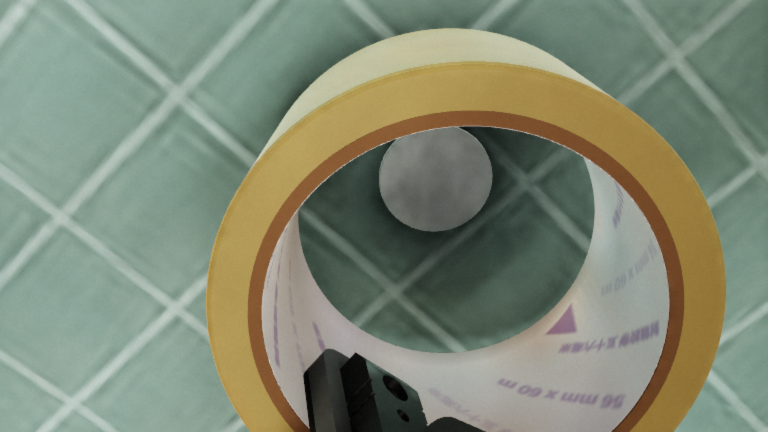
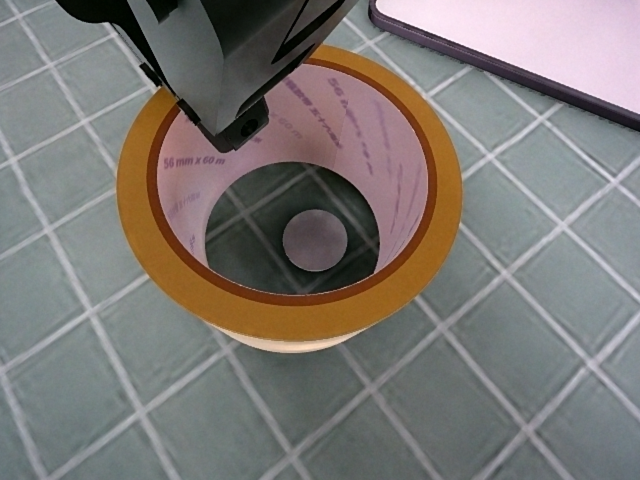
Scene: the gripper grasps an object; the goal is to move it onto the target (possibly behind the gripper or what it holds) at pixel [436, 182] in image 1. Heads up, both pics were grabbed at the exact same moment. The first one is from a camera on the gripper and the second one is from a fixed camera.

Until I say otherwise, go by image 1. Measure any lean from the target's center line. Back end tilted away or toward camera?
toward
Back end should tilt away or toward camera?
away
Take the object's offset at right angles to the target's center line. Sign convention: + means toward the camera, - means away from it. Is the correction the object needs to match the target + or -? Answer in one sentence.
The correction is +.
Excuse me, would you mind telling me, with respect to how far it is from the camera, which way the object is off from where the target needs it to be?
Too far from the camera
